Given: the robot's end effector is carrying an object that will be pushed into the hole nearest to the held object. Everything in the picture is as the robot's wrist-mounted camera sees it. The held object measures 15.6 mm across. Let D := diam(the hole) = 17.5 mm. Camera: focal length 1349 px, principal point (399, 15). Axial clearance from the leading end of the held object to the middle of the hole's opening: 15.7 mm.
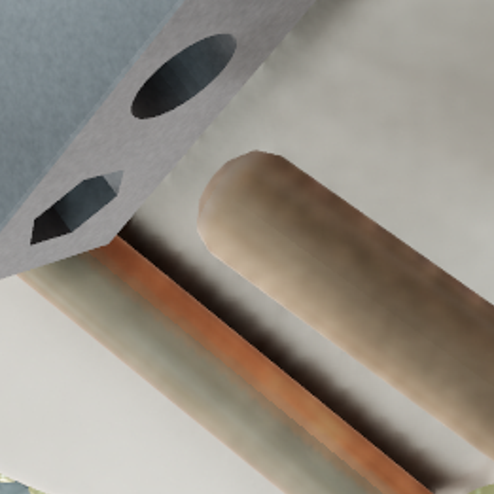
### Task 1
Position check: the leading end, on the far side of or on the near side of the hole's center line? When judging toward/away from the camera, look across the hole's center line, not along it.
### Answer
Near side

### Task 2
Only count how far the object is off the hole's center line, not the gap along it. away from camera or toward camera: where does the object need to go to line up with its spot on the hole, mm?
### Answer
away from camera, 2.5 mm

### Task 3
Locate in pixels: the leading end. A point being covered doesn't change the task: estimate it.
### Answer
(217, 183)

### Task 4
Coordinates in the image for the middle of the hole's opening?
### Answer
(184, 76)

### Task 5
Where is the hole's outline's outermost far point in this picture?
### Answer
(197, 94)

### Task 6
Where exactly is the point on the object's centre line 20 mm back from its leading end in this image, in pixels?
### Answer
(338, 270)

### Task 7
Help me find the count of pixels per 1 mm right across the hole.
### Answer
7.3

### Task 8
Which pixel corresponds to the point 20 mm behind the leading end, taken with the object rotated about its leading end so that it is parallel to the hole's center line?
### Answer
(308, 302)

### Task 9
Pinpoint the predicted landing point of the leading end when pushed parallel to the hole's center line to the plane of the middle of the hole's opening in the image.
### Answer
(150, 95)

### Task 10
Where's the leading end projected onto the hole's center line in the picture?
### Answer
(252, 163)
